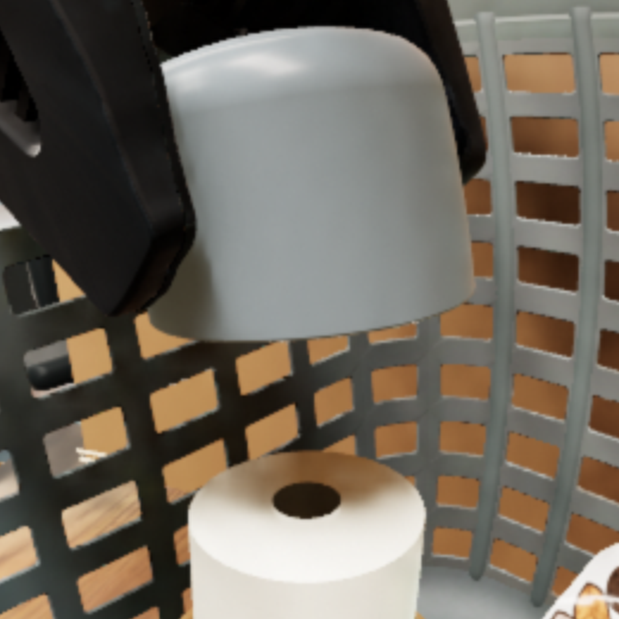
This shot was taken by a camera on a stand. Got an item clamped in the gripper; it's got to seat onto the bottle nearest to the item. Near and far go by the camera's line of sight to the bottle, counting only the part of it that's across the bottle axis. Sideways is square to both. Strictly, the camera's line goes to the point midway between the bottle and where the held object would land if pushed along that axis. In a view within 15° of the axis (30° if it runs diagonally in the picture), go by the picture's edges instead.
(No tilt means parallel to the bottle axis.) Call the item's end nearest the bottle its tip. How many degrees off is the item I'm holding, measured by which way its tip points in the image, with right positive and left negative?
3°
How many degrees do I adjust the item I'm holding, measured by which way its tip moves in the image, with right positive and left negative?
-3°
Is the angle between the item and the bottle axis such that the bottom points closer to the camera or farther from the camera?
closer
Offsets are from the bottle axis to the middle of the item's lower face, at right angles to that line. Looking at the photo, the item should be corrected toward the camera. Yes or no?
Yes
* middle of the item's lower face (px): x=311, y=296
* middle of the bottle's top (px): x=307, y=499
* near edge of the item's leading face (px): x=315, y=340
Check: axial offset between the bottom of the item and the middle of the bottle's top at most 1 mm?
no
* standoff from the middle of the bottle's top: 0.0228 m
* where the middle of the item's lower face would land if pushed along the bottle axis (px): x=317, y=494
